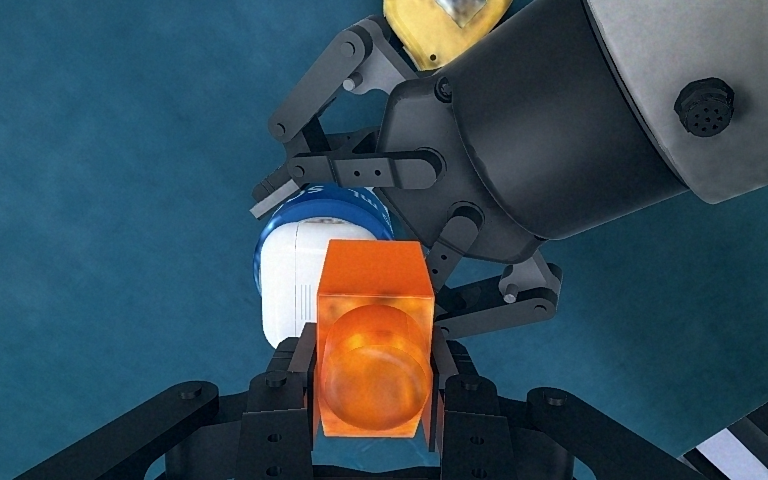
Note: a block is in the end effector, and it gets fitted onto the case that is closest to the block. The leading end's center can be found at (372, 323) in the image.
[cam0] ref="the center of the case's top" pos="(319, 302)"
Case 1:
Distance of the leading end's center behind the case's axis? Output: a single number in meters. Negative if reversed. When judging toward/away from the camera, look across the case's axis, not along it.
0.0001
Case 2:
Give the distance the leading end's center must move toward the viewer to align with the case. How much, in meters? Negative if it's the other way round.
0.0001
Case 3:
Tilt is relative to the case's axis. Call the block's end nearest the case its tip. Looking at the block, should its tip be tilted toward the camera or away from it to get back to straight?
away
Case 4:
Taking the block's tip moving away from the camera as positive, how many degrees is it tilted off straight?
-2°
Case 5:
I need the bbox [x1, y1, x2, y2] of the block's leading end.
[329, 238, 420, 399]
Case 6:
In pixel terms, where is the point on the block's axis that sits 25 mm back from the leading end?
(372, 365)
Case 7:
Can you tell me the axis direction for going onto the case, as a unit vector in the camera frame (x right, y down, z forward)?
[-0.02, -0.30, 0.95]
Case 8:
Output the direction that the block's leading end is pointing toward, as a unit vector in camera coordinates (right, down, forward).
[-0.02, -0.33, 0.94]
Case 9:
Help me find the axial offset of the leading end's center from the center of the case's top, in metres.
0.0120
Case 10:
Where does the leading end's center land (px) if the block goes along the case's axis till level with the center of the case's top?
(372, 308)
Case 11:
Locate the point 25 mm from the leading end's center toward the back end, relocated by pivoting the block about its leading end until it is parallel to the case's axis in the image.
(372, 362)
